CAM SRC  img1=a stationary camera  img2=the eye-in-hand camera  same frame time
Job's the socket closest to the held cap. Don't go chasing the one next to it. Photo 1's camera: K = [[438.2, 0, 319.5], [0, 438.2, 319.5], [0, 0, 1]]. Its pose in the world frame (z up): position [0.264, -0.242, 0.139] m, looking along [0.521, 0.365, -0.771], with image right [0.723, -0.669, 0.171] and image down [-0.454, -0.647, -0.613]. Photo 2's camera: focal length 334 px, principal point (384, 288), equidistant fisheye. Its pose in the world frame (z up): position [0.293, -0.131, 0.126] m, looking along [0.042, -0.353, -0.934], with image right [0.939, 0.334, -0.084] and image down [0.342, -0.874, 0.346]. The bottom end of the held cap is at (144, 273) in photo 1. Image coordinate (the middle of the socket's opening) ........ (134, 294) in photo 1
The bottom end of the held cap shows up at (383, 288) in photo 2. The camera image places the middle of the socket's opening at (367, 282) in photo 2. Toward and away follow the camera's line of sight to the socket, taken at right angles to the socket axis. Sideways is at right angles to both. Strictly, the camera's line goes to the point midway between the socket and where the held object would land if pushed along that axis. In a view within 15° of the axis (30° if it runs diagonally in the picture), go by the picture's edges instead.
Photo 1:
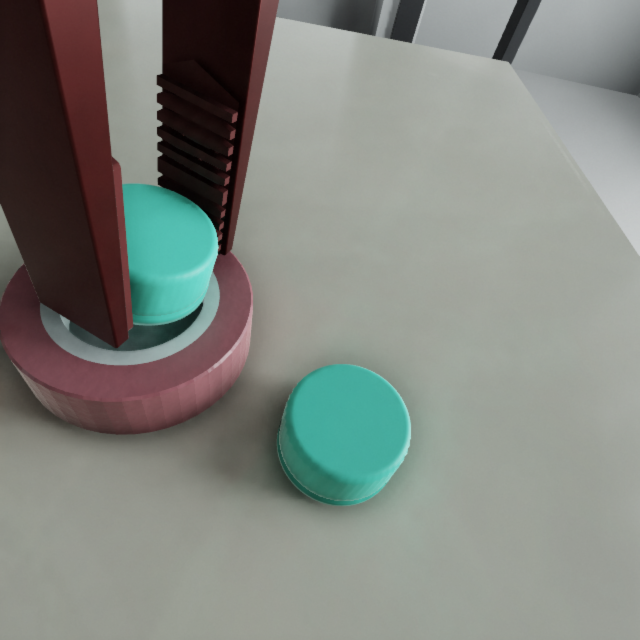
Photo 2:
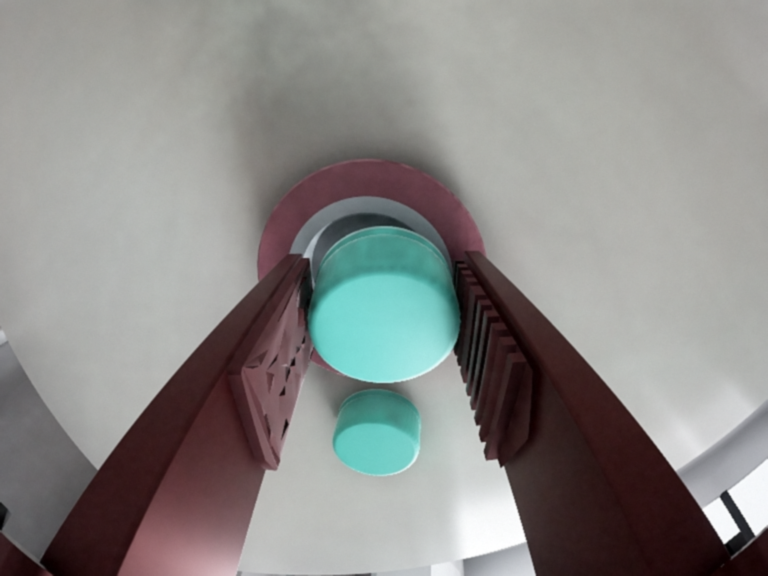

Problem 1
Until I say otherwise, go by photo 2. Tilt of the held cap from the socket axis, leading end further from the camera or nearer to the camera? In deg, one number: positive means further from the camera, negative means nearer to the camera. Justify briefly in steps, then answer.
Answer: Leading end at (383, 288)
10 mm back along its center line: (384, 313)
If it were straight, that would be at (379, 304)
The difference has a component of 7.7 px further from the camera
At about 4.15 px/mm, that's 7.7 / 4.15 = 1.9 mm
Its rear end leans asin(1.9 / 10) = 11° that way, so its leading end points nearer to the camera
Answer: -11
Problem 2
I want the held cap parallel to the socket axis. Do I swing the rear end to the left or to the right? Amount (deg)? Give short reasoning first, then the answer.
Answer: Leading end at (383, 288)
10 mm back along its center line: (384, 313)
If it were straight, that would be at (379, 304)
The difference has a component of 6.8 px to the right
At about 4.55 px/mm, that's 6.8 / 4.55 = 1.5 mm
Its rear end leans asin(1.5 / 10) = 9° that way, so its leading end points to the left
Answer: Left, 9°
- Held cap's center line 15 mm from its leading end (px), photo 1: (151, 233)
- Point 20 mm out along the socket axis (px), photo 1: (121, 237)
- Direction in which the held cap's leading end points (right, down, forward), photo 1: [-0.40, 0.55, 0.73]
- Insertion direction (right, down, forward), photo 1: [-0.17, 0.61, 0.77]
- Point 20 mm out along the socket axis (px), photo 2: (354, 314)
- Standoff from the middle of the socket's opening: 4.5 mm
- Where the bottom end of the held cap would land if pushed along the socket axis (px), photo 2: (385, 282)
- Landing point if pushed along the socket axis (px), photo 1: (146, 284)
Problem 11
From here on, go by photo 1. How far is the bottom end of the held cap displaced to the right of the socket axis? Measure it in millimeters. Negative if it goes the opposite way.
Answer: 3.5
